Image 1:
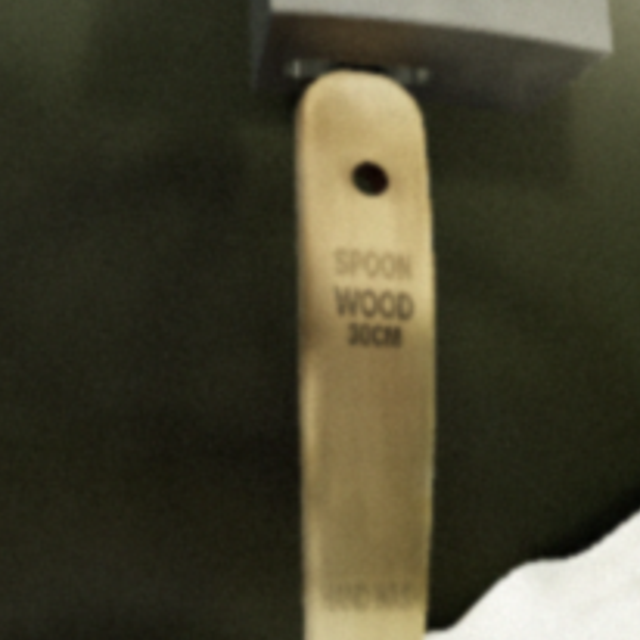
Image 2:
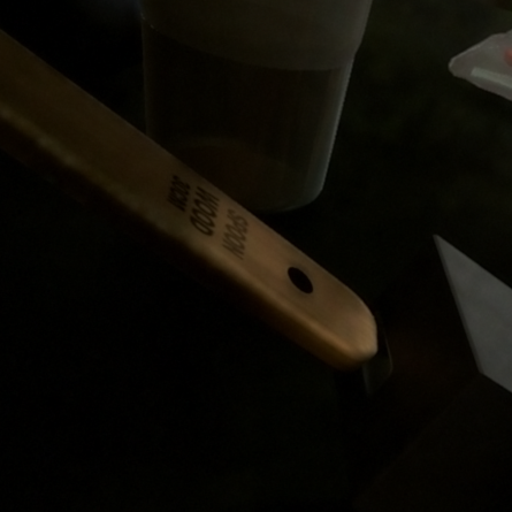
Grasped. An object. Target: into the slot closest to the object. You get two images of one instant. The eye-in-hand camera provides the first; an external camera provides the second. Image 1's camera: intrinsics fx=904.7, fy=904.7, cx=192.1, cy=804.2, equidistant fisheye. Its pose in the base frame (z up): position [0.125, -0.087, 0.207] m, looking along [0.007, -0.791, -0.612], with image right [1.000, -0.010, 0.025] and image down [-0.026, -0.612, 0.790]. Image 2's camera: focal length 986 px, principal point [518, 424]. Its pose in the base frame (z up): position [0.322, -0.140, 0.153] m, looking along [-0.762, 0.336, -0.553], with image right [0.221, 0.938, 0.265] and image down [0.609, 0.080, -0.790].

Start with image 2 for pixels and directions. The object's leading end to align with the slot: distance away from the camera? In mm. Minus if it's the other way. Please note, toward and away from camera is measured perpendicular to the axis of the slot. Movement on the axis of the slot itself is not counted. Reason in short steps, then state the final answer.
Image 2: leading end at [368, 348], slot at [373, 352]
Image 1: leading end at [356, 77], slot at [357, 71]
Let g be the gap along the axis, d the offset away from image 2's camera, and s the offset downward in image 2
s ≈ -0.1 mm
In image 2 it looks 1.1 mm out along the axis: 0.91 g + 0.41 d = 1.1
In image 1 it looks -0.2 mm across the axis (right is positive): -0.97 d + 0.22 s = -0.2
Solving: g = 1.1 mm, d = 0.2 mm
=> -0.2

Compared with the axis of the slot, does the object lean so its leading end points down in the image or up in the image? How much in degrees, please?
4 degrees down

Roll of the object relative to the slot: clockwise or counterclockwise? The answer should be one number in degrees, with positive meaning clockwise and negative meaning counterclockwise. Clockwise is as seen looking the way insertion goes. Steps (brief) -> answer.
Across its leading end, its midline runs from [357, 357] to [380, 339]
Matched to the slot, that would run from [357, 359] to [380, 338]
So it's rolled about 8° clockwise
=> 8
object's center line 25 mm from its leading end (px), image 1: [363, 210]
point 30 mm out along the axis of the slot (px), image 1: [363, 235]
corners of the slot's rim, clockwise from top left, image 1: [293, 59], [428, 70], [417, 84], [288, 75]
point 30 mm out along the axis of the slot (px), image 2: [245, 273]
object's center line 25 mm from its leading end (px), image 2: [269, 276]
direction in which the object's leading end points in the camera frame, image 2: [0.65, 0.49, 0.58]
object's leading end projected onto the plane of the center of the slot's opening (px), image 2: [373, 351]
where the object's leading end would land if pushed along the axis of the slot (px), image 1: [356, 71]
